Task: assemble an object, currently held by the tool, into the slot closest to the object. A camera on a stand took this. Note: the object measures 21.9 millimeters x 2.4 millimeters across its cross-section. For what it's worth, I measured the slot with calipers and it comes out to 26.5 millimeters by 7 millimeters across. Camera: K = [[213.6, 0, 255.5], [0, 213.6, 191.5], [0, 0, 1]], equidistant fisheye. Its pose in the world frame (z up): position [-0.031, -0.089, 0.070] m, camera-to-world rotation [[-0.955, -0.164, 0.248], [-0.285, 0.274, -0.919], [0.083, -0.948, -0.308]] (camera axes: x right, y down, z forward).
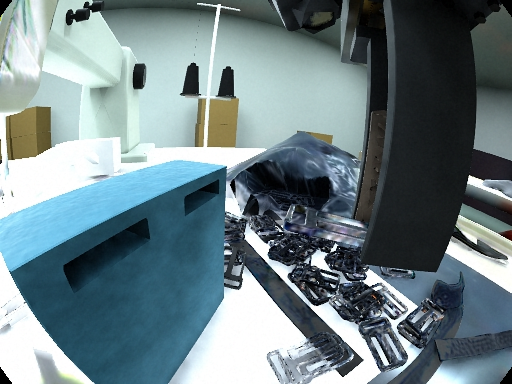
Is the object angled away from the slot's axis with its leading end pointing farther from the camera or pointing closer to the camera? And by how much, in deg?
2° closer
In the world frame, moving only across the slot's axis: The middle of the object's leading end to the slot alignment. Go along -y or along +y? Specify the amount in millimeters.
0.9 mm -y
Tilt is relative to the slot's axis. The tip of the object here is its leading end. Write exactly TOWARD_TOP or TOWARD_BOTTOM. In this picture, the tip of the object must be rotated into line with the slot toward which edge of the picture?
TOWARD_BOTTOM
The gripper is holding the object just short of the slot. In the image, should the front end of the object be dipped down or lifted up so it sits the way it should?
down
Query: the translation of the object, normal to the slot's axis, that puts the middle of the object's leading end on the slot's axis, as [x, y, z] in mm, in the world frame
[0.0, -0.9, 0.7]
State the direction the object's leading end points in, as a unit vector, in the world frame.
[1.00, 0.01, 0.08]
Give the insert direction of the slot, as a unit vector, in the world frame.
[1.00, 0.00, 0.00]
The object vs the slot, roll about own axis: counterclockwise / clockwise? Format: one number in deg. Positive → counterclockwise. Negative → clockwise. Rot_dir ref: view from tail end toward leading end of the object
-4
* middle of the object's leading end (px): [287, 214]
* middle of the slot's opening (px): [204, 195]
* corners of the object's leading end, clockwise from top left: [291, 202], [290, 208], [281, 228], [283, 221]
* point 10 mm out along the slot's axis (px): [227, 200]
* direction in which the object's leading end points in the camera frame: [-0.95, -0.23, 0.22]
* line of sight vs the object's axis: 87°
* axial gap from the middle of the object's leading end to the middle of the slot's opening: 32.1 mm
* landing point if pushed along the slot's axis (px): [202, 197]
